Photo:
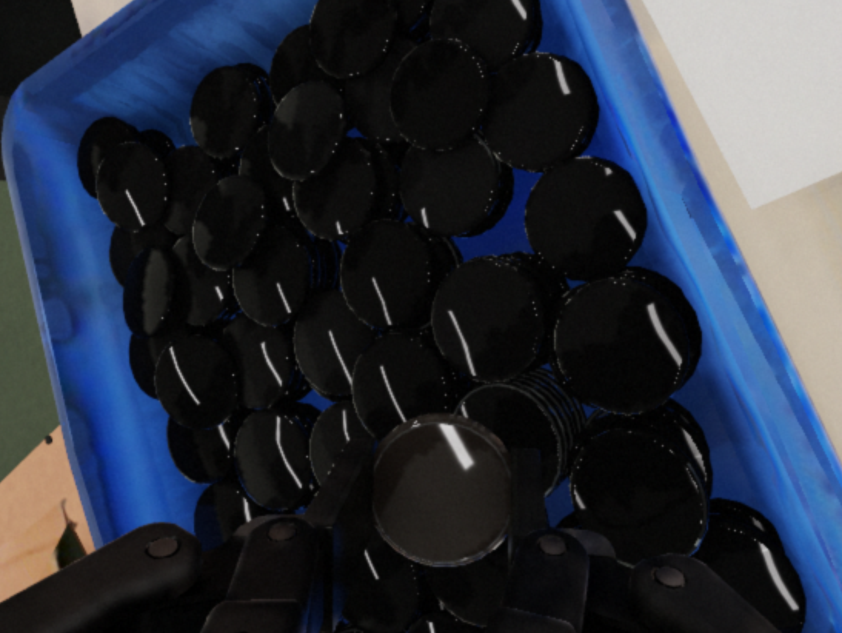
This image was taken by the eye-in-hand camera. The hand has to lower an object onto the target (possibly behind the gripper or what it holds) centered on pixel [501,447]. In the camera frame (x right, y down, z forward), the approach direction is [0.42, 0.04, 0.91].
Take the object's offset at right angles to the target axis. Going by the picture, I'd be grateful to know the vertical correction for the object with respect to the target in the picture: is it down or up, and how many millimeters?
Down, 1.7 mm

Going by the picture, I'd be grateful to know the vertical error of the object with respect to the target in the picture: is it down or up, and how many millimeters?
Up, 1.7 mm

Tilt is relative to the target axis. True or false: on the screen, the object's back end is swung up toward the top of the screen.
False

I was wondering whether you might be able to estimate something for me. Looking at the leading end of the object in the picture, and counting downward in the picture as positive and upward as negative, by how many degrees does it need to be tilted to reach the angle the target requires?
+5°

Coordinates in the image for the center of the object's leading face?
(443,486)

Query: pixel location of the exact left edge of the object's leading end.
(367,487)

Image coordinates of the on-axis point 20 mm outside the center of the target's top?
(470,471)

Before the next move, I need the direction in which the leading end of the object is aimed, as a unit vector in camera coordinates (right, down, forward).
[0.06, -0.05, 1.00]

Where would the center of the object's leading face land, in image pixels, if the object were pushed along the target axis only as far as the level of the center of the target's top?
(501,441)

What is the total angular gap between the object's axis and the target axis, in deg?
22°
